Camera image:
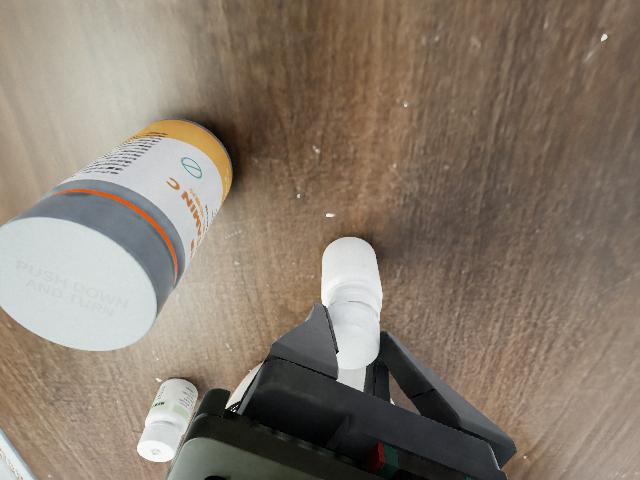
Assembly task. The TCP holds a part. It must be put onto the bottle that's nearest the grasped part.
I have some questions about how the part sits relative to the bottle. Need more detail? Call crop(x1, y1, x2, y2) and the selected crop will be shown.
crop(300, 270, 430, 400)
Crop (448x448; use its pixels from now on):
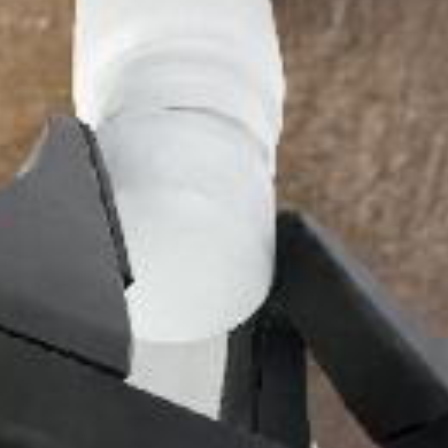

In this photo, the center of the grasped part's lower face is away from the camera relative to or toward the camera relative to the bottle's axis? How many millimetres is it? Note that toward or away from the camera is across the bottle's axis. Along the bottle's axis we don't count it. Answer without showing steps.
1 mm toward

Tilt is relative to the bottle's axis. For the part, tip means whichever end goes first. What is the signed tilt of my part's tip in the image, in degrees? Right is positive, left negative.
5°

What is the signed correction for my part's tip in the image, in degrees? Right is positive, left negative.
-5°

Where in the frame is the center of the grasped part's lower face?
(167, 189)

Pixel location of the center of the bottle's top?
(184, 173)

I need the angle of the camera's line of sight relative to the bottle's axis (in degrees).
43

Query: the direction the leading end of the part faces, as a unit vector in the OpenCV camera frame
[0.12, -0.52, 0.85]

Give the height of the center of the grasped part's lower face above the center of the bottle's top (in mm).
4

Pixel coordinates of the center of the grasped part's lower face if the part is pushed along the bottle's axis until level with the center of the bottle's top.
(166, 171)
